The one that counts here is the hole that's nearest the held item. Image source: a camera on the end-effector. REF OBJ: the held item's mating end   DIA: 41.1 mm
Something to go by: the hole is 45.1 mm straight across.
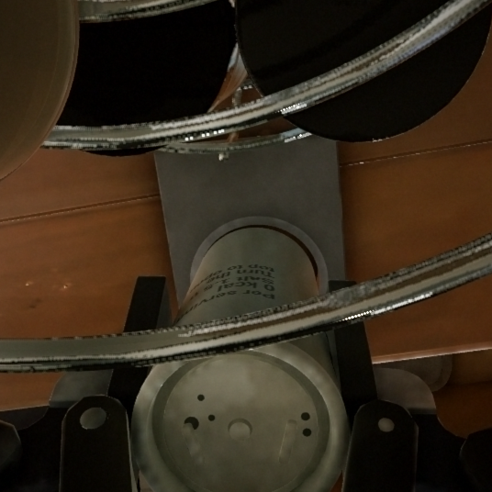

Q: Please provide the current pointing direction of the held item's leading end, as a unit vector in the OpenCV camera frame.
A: [0.04, -0.21, 0.98]
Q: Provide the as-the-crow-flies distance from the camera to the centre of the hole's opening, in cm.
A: 21.9 cm
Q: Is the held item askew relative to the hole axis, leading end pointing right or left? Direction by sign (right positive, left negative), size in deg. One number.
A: 0
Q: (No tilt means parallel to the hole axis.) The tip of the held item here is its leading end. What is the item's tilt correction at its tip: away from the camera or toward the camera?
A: The tip needs 6° toward the camera.
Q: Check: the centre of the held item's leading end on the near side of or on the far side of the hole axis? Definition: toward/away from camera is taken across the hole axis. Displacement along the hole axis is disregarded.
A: near side
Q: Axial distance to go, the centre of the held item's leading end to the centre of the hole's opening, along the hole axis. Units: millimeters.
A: 13.5 mm
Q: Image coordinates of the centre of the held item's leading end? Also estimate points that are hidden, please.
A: (256, 284)
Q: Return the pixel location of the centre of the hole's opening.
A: (258, 282)
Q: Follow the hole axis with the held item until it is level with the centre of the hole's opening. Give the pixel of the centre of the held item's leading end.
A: (257, 269)
